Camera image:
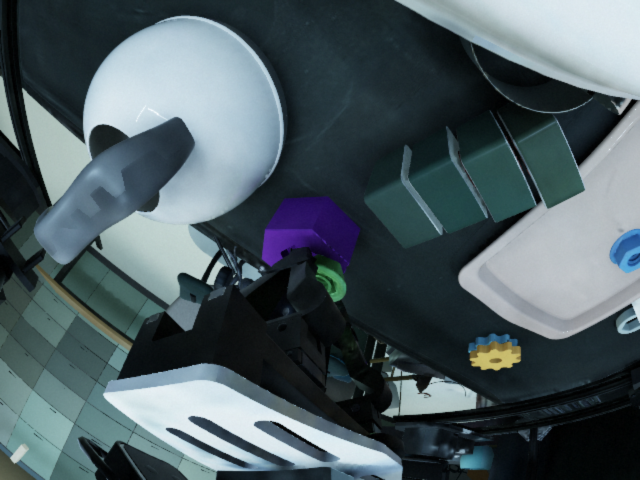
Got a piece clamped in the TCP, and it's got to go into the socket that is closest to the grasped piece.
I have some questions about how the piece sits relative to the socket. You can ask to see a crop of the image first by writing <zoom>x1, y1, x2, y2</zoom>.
<zoom>250, 210, 390, 350</zoom>
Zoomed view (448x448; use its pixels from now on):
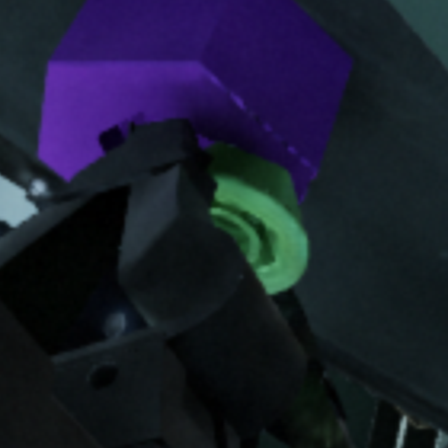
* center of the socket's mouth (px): (166, 165)
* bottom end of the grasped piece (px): (237, 191)
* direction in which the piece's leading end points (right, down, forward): [0.30, -0.63, 0.71]
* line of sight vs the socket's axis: 55°
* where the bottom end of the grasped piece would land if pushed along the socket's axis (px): (241, 182)
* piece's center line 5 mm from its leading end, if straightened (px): (230, 211)
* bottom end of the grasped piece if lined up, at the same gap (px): (161, 174)
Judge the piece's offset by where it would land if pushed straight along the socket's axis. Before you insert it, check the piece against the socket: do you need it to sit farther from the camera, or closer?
Farther
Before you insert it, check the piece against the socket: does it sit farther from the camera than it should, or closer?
Closer
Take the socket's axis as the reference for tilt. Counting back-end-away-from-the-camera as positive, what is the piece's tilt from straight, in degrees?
-5 degrees
